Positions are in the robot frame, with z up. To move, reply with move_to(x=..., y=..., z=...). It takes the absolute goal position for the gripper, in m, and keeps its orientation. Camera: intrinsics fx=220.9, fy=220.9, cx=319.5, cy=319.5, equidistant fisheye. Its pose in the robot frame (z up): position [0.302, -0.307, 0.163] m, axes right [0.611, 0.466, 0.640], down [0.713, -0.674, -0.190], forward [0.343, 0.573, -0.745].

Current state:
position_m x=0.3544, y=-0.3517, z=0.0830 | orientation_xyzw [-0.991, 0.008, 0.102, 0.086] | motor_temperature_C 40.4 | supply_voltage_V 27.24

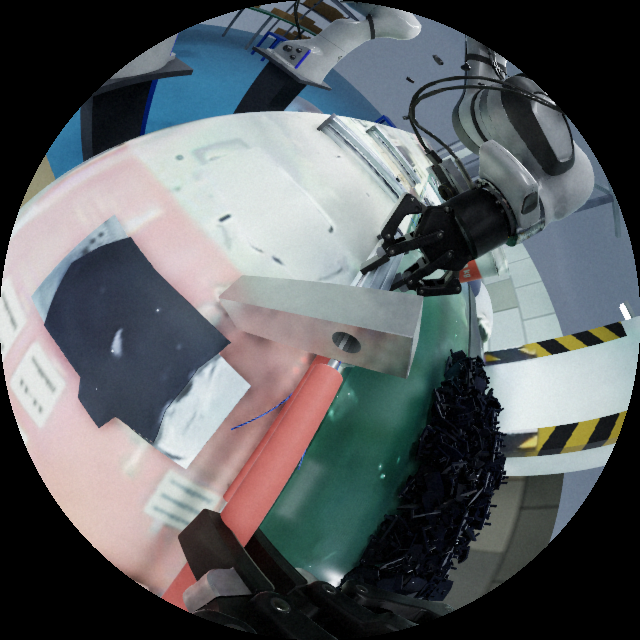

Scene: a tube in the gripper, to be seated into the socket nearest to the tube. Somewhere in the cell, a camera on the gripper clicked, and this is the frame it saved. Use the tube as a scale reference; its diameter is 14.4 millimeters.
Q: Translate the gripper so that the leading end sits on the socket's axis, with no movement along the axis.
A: move_to(x=0.3529, y=-0.3517, z=0.0859)
